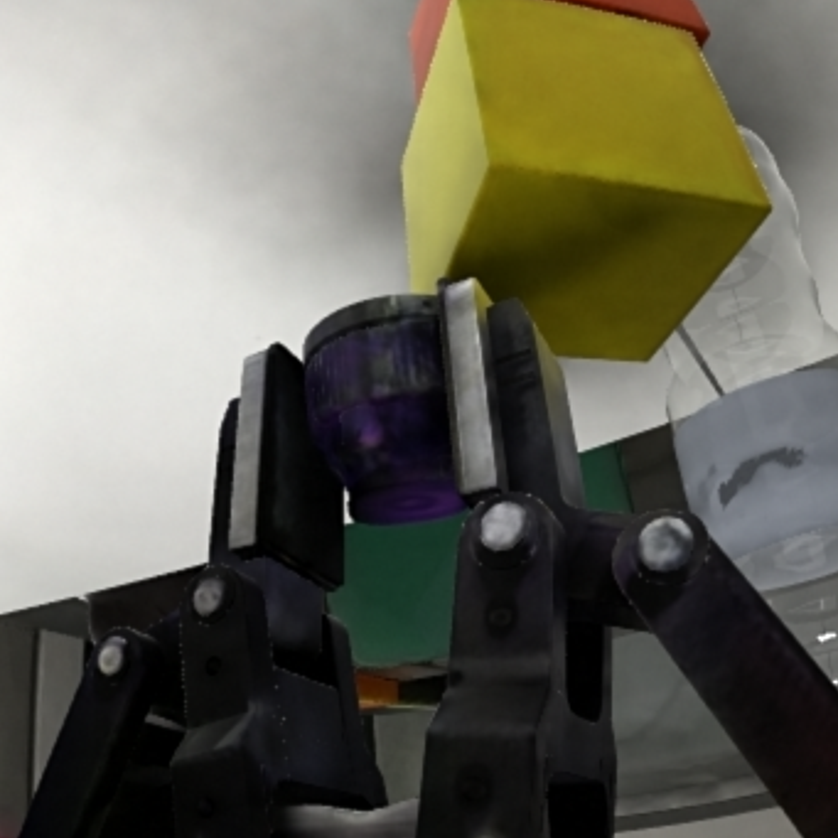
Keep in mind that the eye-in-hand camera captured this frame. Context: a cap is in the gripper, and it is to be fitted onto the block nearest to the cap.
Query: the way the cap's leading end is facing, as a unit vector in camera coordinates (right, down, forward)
[-0.11, -0.88, 0.46]

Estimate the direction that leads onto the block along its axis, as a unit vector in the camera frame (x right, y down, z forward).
[-0.06, -0.86, 0.51]

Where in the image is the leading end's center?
(395, 342)

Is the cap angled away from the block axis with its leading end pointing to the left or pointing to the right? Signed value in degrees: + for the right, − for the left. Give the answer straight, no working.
-2

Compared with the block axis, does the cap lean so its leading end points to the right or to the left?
left

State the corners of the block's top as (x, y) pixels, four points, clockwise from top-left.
(490, 163), (777, 208), (649, 365), (414, 351)

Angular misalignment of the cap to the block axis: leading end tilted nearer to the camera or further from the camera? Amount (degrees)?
nearer, 4 degrees

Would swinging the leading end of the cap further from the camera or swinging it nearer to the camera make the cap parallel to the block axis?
further

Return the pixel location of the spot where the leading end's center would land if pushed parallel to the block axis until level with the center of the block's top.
(393, 316)

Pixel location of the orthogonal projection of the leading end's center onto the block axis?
(592, 309)

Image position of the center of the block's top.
(586, 283)

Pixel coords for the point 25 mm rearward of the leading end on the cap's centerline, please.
(412, 480)

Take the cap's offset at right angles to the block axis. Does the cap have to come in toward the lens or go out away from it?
in

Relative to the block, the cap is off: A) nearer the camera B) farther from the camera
B
